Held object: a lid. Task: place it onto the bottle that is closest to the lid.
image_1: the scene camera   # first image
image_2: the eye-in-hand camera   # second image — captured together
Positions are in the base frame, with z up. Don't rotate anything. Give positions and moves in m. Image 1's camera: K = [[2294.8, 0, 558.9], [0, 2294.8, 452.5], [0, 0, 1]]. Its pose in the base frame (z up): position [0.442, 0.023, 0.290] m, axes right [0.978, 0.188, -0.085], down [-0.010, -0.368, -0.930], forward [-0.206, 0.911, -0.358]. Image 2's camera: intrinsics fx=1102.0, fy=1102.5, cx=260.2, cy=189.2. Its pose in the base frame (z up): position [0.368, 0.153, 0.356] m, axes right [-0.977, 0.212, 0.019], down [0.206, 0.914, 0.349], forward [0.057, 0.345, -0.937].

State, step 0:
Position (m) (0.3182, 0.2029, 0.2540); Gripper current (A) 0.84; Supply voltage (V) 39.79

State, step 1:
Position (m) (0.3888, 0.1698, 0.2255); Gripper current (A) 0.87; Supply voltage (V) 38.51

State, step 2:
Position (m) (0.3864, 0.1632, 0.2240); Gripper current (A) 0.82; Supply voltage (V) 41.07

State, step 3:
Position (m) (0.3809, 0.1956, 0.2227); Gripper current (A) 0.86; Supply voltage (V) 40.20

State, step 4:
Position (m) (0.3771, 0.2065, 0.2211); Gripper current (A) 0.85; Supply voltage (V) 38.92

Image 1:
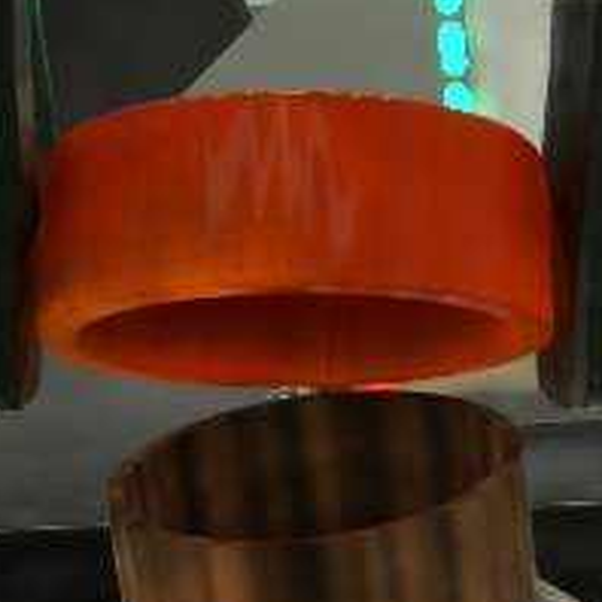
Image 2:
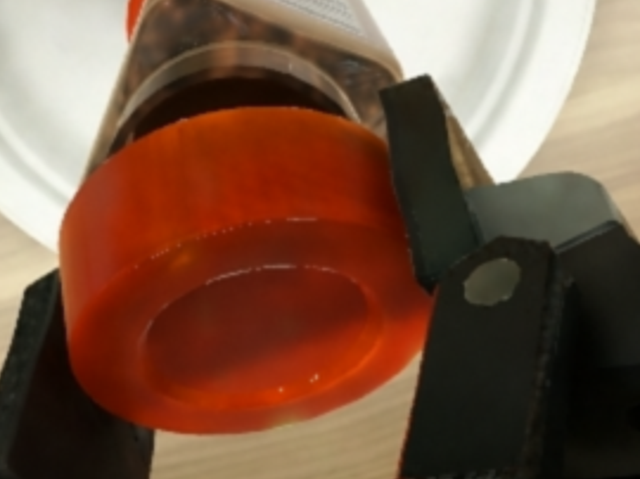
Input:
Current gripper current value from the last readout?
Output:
0.85 A
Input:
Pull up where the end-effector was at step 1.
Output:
(0.3888, 0.1698, 0.2255)
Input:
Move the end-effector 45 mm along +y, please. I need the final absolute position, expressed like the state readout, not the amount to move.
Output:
(0.3771, 0.2515, 0.2211)
